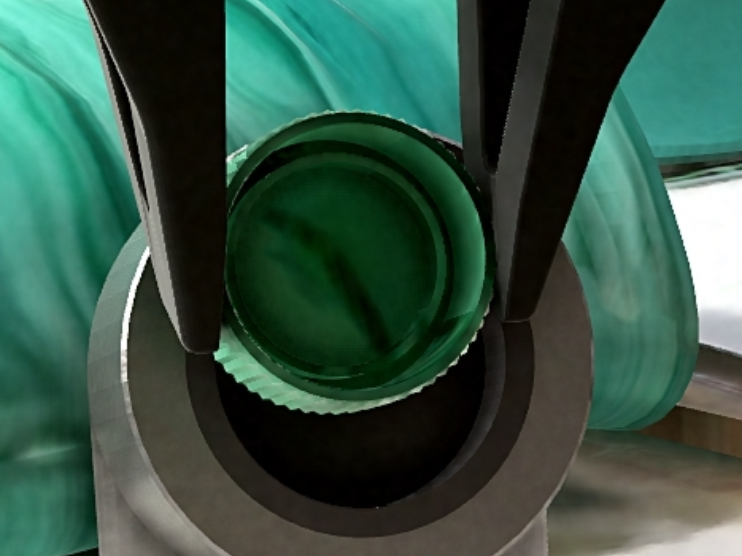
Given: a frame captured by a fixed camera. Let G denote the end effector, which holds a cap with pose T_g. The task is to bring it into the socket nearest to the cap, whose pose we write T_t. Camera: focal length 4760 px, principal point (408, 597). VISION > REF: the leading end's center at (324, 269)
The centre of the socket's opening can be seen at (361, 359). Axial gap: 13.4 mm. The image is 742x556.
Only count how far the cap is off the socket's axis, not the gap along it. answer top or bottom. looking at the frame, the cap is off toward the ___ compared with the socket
top
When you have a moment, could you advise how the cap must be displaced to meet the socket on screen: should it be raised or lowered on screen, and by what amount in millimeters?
Lowered, 8.8 mm
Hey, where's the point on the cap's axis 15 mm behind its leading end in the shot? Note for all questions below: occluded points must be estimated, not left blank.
(350, 258)
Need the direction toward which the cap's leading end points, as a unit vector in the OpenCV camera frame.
[-0.20, 0.01, 0.98]
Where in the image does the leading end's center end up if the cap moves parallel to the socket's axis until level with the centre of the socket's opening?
(301, 279)
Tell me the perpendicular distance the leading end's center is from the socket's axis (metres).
0.0111 m
